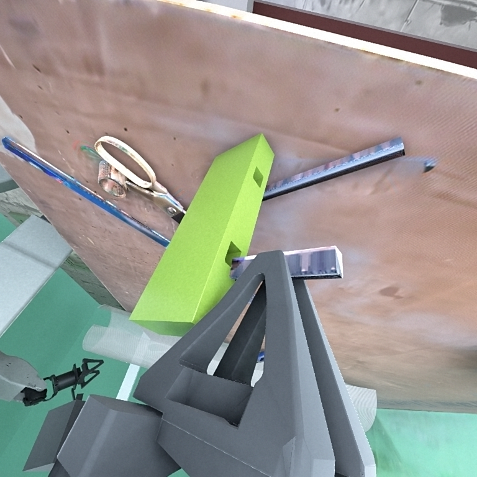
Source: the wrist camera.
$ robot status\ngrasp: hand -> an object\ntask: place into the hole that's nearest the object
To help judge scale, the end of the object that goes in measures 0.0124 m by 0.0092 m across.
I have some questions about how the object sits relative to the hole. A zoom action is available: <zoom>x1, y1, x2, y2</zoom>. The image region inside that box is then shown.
<zoom>200, 210, 320, 330</zoom>
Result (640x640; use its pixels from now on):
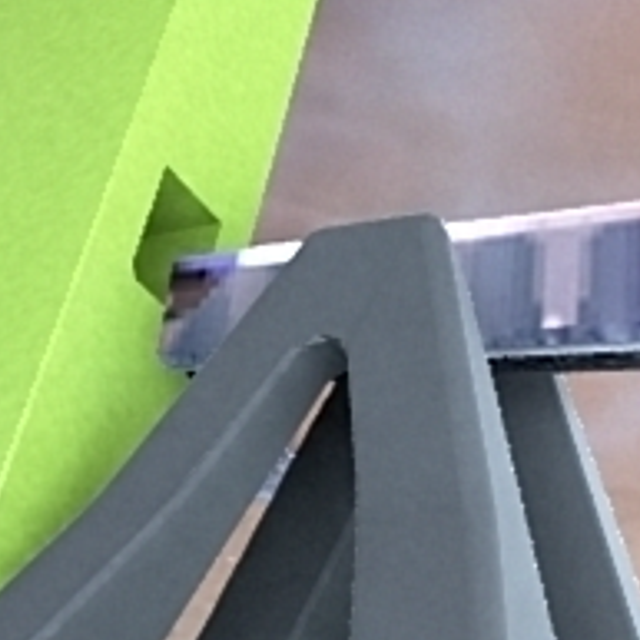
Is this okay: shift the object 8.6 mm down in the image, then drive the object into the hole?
No. That move goes the wrong way. Roll the object 12 degrees clockwise, as seen from its tail end. Move the object 8.6 mm up in the image. Then slide it straight in.
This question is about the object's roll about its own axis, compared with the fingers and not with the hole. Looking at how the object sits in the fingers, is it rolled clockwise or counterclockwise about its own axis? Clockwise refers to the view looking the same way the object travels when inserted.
Counterclockwise
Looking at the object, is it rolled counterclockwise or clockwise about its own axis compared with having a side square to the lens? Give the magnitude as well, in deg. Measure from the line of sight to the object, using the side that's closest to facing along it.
24 degrees clockwise
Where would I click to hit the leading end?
(191, 324)
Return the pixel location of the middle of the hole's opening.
(177, 246)
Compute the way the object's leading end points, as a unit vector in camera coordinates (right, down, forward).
[-0.78, 0.17, 0.60]
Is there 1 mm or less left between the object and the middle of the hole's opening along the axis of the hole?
Yes
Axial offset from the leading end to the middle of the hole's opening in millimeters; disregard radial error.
0.7 mm
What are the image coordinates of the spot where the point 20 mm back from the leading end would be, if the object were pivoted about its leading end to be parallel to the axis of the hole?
(351, 304)
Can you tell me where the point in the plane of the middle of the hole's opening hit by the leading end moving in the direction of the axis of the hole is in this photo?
(185, 325)
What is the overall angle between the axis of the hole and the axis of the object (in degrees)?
2
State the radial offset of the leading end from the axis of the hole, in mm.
8.6
